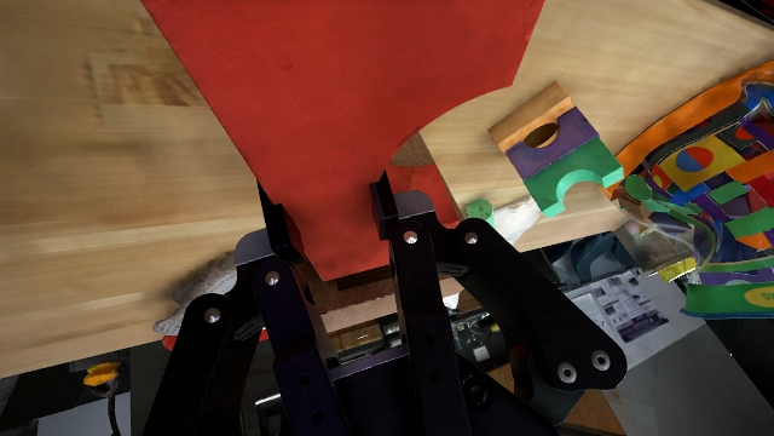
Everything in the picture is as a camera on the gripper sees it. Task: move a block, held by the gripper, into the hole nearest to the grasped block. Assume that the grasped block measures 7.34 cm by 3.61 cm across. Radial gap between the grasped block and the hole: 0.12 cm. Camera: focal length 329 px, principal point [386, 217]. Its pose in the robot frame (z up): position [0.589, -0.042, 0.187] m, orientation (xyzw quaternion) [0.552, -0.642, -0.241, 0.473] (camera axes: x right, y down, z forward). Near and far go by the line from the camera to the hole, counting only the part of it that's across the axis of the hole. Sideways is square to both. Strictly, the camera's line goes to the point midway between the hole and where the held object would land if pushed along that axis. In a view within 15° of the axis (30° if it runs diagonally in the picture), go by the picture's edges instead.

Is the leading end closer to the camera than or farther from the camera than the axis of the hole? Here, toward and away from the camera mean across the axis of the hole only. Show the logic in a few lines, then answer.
Leading end at [379, 236], hole at [388, 247]
Gap along the axis ≈ 13.1 mm
Pushed straight in, it lands at [374, 246]
Its miss has a component of 5.9 px closer to the camera
Scale that way ≈ 1.39 px/mm
Offset = 5.9 / 1.39 = 4.2 mm
Answer: closer
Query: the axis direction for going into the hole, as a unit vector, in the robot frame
[-0.98, 0.20, 0.00]
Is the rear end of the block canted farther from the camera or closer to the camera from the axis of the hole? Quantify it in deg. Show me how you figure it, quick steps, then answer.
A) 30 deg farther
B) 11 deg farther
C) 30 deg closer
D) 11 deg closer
Leading end at [379, 236]
50 mm back along its center line: [375, 191]
If it were straight, that would be at [404, 184]
The difference has a component of 16.3 px closer to the camera
At about 1.67 px/mm, that's 16.3 / 1.67 = 9.8 mm
Its rear end leans asin(9.8 / 50) = 11° that way, so its leading end points farther from the camera
Answer: D
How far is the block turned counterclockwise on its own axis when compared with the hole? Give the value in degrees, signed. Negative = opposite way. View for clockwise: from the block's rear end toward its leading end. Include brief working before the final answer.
Across its leading end, its midline runs from [317, 252] to [438, 221]
Matched to the hole, that would run from [318, 256] to [436, 217]
So it's rolled about 4° clockwise
Answer: -4
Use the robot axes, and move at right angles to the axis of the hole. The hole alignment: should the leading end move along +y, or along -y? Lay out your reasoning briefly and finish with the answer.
Move right ≈ 8.1 mm, along [-0.15, -0.70, 0.70]
Move farther from the camera ≈ 4.3 mm, along [-0.14, -0.68, -0.72]
y: 8.1 × -0.7 + 4.3 × -0.68 = -8.6 mm
Answer: -y
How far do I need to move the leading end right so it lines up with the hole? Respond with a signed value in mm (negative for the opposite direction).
+8.1
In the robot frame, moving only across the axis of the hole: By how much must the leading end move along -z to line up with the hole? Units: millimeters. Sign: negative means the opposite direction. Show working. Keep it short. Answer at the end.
Move right ≈ 8.1 mm, along [-0.15, -0.70, 0.70]
Move farther from the camera ≈ 4.3 mm, along [-0.14, -0.68, -0.72]
z: 8.1 × 0.7 + 4.3 × -0.72 = 2.6 mm
Answer: -2.6
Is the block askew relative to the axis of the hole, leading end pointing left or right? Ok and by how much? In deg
right, 12 deg
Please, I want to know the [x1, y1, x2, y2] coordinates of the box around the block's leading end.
[312, 196, 449, 282]
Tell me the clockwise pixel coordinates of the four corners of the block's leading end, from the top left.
[312, 225], [428, 196], [449, 248], [323, 282]
